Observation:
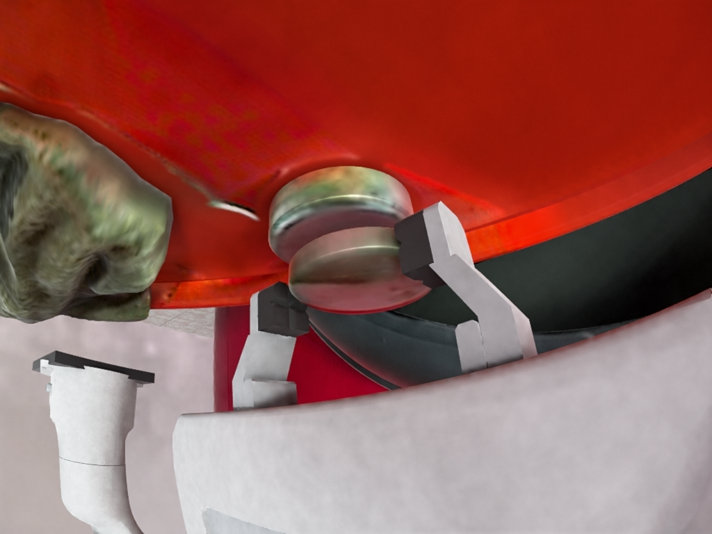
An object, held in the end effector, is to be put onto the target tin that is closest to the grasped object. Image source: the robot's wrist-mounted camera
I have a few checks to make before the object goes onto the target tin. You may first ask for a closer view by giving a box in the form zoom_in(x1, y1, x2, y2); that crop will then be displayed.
zoom_in(220, 120, 540, 440)
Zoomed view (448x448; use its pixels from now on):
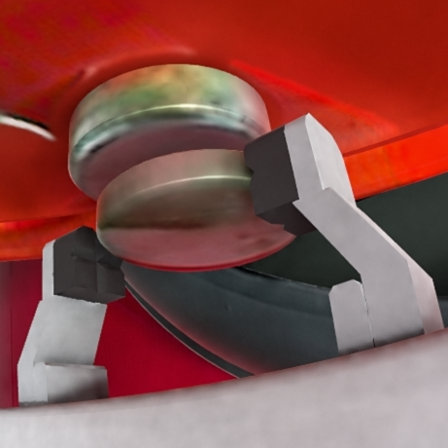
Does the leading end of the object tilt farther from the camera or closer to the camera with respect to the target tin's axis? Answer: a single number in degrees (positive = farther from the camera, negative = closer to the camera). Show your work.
Leading end at (200, 206)
10 mm back along its center line: (204, 241)
If it were straight, that would be at (205, 242)
The difference has a component of 0.6 px closer to the camera
At about 1.44 px/mm, that's 0.6 / 1.44 = 0.4 mm
Its rear end leans asin(0.4 / 10) = 2° that way, so its leading end points farther from the camera
Answer: 2
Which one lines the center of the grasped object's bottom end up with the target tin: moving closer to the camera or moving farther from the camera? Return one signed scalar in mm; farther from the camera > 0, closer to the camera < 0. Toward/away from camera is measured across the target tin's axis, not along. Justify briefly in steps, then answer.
Leading end at (200, 206), target tin at (172, 171)
Gap along the axis ≈ 11.5 mm
Pushed straight on, it lands at (196, 168)
Its miss has a component of 0.8 px closer to the camera
Scale that way ≈ 1.84 px/mm
Offset = 0.8 / 1.84 = 0.4 mm
Answer: 0.4
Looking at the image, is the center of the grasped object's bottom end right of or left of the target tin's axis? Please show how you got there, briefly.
Leading end at (200, 206), target tin at (172, 171)
Gap along the axis ≈ 11.5 mm
Pushed straight on, it lands at (196, 168)
Its miss has a component of 23.7 px right
Scale that way ≈ 3.69 px/mm
Offset = 23.7 / 3.69 = 6.4 mm
Answer: right
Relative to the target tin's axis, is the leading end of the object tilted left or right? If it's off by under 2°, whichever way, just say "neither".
neither
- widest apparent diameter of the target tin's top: 207 px
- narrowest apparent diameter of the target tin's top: 105 px
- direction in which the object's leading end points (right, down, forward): [-0.07, -0.88, 0.47]
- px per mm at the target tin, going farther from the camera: 1.8
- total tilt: 3°
